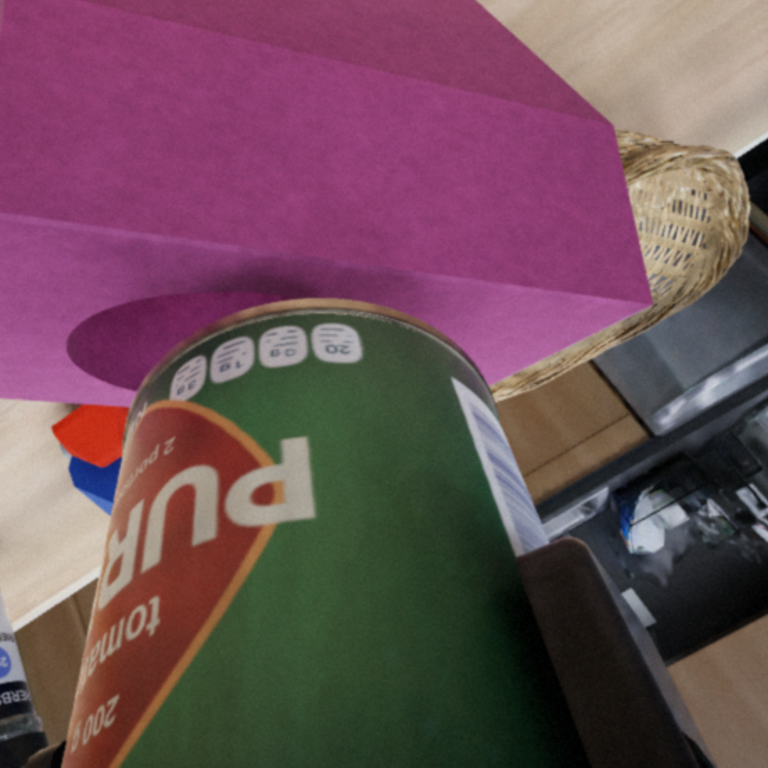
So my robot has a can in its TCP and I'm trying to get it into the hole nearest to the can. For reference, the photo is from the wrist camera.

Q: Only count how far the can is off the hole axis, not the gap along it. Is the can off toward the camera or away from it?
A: toward
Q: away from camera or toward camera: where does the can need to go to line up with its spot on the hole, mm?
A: away from camera, 27.9 mm
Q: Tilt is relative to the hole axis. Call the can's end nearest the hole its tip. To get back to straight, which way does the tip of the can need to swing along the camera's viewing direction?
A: Toward the camera
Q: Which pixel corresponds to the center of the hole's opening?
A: x=221, y=356
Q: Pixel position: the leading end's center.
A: x=309, y=452
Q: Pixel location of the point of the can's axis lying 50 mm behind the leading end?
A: x=336, y=734
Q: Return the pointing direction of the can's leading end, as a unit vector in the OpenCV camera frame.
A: [-0.02, -0.61, 0.79]
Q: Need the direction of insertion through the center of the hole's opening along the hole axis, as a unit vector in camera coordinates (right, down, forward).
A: [-0.02, -0.94, 0.33]
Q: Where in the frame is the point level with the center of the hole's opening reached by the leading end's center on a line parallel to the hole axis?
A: x=302, y=305
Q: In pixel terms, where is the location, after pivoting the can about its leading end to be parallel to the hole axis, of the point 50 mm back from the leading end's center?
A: x=323, y=764
